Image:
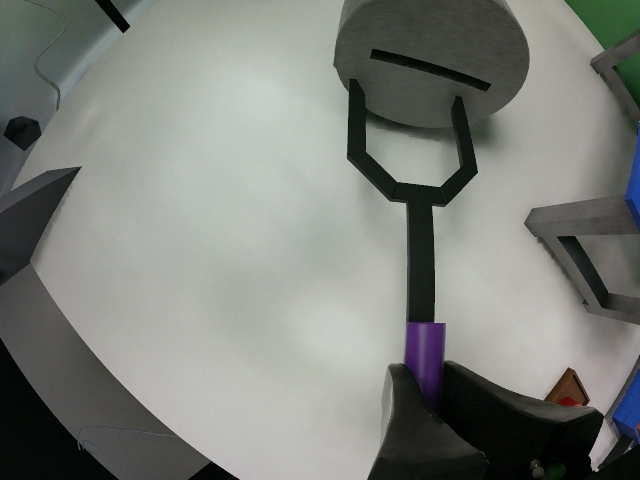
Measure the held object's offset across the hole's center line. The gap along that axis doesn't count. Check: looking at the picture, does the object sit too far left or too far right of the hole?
Too far left
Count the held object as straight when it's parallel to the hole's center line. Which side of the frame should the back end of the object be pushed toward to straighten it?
Left
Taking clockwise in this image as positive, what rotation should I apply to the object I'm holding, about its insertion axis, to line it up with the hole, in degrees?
+3°
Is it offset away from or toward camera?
Away
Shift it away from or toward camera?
Toward
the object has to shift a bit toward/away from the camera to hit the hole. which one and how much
toward, 11.4 mm
